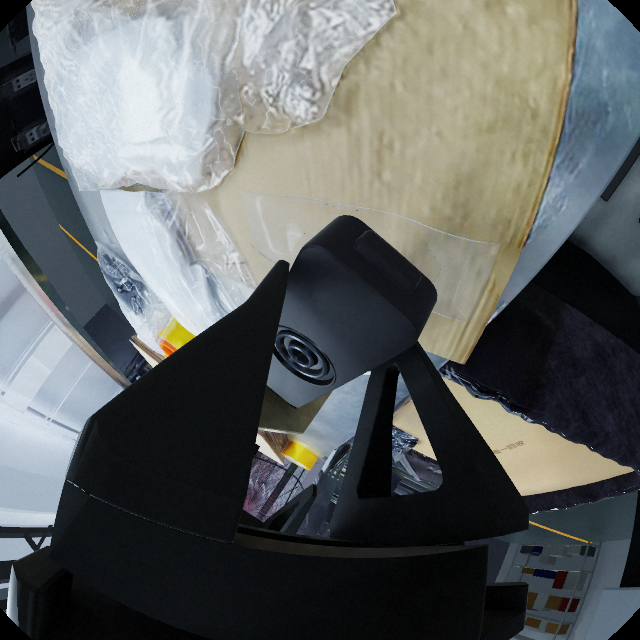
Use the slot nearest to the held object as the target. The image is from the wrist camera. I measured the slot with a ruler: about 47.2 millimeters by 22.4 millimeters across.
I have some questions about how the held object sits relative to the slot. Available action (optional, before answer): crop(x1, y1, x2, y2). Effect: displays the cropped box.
crop(150, 220, 430, 500)
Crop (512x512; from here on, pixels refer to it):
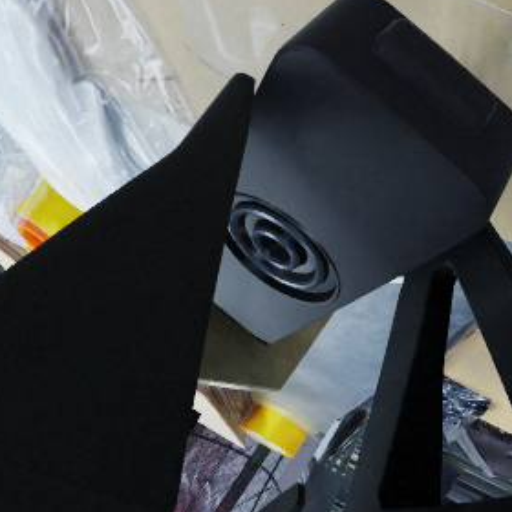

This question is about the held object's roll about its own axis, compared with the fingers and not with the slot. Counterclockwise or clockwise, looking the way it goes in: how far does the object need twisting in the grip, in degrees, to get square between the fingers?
counterclockwise, 22 degrees

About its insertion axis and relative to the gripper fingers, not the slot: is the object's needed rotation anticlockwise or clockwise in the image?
anticlockwise

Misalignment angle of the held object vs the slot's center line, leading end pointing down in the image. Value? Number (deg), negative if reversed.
1

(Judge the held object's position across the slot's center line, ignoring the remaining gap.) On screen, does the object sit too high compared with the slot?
No

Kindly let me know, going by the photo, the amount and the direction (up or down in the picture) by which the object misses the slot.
Down, 2.7 mm
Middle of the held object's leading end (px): (235, 286)
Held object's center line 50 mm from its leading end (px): (278, 242)
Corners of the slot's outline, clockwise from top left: (205, 221), (300, 301), (267, 347), (166, 264)
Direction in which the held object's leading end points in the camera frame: [-0.36, 0.41, 0.84]
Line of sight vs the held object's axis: 19°
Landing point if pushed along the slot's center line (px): (230, 290)
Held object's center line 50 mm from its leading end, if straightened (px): (278, 245)
